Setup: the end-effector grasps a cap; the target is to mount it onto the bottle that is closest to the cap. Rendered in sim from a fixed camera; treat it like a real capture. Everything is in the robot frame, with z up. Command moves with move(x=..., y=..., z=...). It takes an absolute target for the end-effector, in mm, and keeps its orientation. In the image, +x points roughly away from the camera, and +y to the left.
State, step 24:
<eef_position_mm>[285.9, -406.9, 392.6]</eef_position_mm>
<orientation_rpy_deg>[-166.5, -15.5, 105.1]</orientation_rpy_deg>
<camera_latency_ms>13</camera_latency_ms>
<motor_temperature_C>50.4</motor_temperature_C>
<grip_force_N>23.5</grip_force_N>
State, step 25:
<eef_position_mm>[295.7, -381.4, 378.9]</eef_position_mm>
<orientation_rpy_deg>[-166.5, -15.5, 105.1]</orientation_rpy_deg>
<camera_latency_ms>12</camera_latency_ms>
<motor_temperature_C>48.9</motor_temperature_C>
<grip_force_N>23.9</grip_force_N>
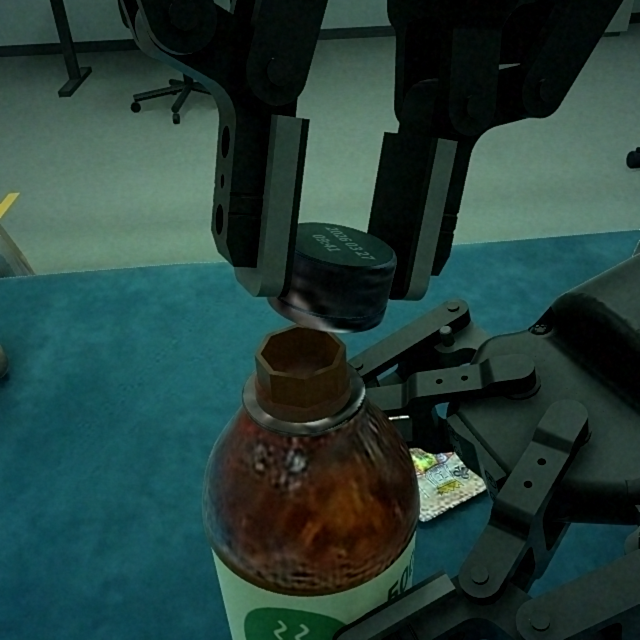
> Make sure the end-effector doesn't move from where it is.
move(x=295.7, y=-381.4, z=378.9)
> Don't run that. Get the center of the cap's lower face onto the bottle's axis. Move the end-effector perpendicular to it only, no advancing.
move(x=298.0, y=-374.7, z=378.9)
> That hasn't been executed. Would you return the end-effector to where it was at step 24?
move(x=285.9, y=-406.9, z=392.6)
